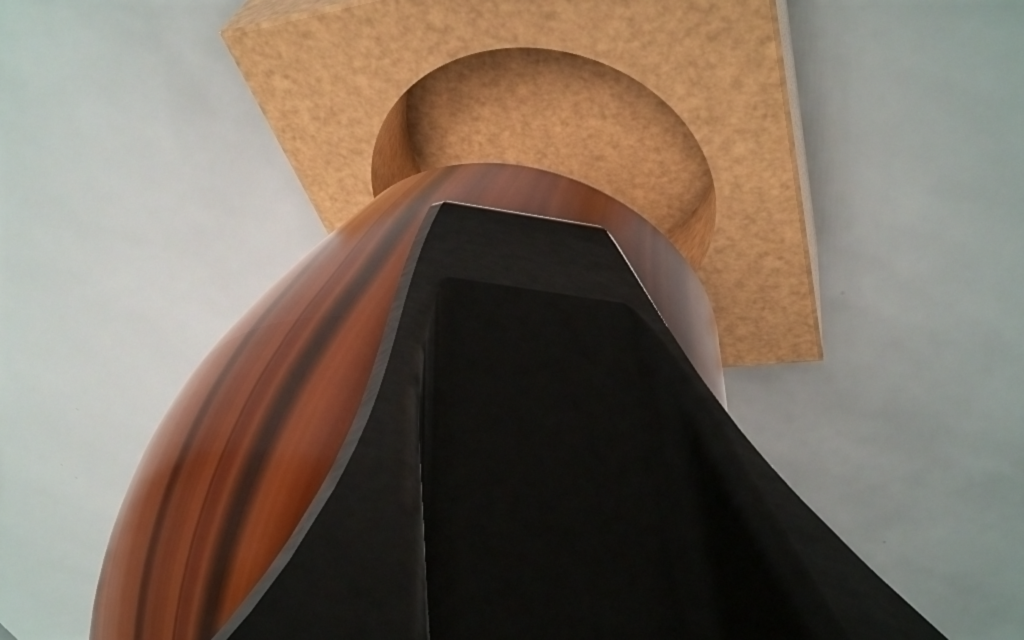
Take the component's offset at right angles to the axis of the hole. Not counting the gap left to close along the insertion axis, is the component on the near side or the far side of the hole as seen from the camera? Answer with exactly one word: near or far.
near
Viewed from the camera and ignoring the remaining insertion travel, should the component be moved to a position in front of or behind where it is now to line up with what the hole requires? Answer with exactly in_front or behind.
behind
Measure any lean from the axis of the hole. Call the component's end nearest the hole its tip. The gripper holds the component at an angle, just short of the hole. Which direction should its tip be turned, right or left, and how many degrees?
Left, 5 degrees
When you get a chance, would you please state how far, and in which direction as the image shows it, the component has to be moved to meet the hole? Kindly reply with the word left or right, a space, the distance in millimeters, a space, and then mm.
left 3.1 mm
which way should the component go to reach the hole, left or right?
left
